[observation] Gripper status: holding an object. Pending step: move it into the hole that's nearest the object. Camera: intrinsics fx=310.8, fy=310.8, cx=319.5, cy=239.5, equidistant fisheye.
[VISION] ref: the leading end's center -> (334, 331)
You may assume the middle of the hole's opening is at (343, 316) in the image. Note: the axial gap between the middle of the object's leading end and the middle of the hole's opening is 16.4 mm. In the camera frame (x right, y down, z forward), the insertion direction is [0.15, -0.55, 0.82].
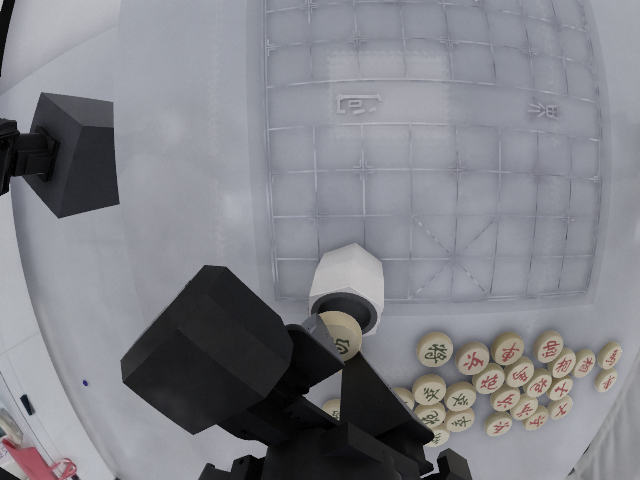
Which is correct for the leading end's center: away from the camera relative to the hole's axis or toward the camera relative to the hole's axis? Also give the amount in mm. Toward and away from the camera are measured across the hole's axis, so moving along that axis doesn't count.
toward, 2 mm
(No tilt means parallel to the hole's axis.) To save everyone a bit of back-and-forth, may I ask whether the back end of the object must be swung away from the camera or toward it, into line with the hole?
Away
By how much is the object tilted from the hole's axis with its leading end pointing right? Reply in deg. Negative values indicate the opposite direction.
-2
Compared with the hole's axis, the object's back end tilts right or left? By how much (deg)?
right, 2°
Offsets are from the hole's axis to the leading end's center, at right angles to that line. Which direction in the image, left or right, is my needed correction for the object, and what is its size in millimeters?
Right, 5 mm
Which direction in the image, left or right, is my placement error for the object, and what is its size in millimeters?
Left, 5 mm
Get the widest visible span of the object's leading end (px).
53 px
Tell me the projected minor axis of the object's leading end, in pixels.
40 px
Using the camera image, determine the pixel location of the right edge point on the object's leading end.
(360, 333)
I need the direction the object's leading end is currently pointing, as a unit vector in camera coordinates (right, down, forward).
[0.10, -0.39, 0.91]
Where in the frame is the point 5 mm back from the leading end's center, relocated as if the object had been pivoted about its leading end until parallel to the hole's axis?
(333, 336)
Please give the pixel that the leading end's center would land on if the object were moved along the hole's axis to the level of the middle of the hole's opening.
(337, 313)
